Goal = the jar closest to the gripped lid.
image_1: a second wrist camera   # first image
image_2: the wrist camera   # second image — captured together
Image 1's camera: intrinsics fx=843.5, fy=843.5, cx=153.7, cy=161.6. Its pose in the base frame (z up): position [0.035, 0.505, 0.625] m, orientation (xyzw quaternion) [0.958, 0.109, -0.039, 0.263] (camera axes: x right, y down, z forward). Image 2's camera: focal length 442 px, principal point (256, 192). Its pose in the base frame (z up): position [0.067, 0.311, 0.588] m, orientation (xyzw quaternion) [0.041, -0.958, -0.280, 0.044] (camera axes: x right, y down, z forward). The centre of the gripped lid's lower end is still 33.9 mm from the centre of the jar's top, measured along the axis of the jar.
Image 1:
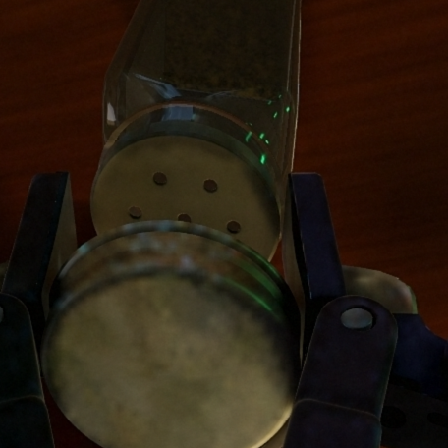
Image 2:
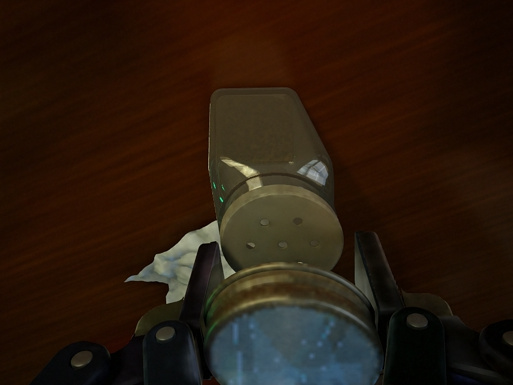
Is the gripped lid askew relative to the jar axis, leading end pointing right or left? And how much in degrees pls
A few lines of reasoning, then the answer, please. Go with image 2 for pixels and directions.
Leading end at (290, 325)
10 mm back along its center line: (291, 358)
If it were straight, that would be at (295, 357)
The difference has a component of 3.8 px left
At about 4.02 px/mm, that's 3.8 / 4.02 = 0.9 mm
Its tail end leans asin(0.9 / 10) = 5° that way, so its leading end points right
So: 5° right
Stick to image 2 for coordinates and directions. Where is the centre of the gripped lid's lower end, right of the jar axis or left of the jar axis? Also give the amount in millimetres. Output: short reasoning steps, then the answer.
Leading end at (290, 325), jar at (283, 244)
Gap along the axis ≈ 33.9 mm
Pushed straight on, it lands at (277, 244)
Its miss has a component of 6.0 px left
Scale that way ≈ 3.01 px/mm
Offset = 6.0 / 3.01 = 2.0 mm
So: 2.0 mm left
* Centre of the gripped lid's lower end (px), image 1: (174, 328)
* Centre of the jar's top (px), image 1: (183, 221)
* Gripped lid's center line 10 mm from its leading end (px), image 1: (173, 367)
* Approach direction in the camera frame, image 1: [0.13, -0.49, 0.86]
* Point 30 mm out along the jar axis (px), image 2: (295, 314)
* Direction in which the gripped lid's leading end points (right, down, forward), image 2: [0.03, -0.56, 0.83]
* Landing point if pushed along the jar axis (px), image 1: (192, 223)
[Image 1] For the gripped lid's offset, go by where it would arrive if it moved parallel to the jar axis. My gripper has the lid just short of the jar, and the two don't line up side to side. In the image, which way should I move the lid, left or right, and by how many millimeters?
Left, 2.1 mm
